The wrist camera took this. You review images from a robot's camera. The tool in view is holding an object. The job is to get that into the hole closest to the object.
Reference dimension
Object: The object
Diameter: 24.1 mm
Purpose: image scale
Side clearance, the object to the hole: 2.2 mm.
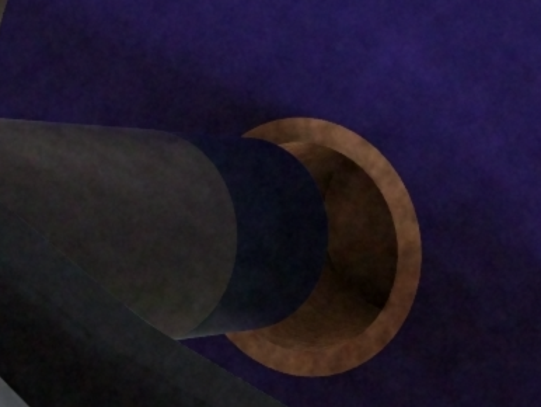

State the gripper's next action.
Tilt the object's rear end 5° toward the bottom of the picture, pivoting on its leading end. Shift the object 3 mm toward the bottom of the picture and 3 mm further from the camera. Then push it straight in.
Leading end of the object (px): (245, 233)
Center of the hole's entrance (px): (301, 247)
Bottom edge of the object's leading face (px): (261, 328)
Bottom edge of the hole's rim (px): (323, 350)
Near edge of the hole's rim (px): (395, 227)
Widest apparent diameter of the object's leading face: 193 px
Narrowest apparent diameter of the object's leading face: 164 px
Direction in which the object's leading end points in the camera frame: [0.49, 0.06, 0.87]
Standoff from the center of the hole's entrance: 20 mm
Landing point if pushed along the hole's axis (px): (316, 219)
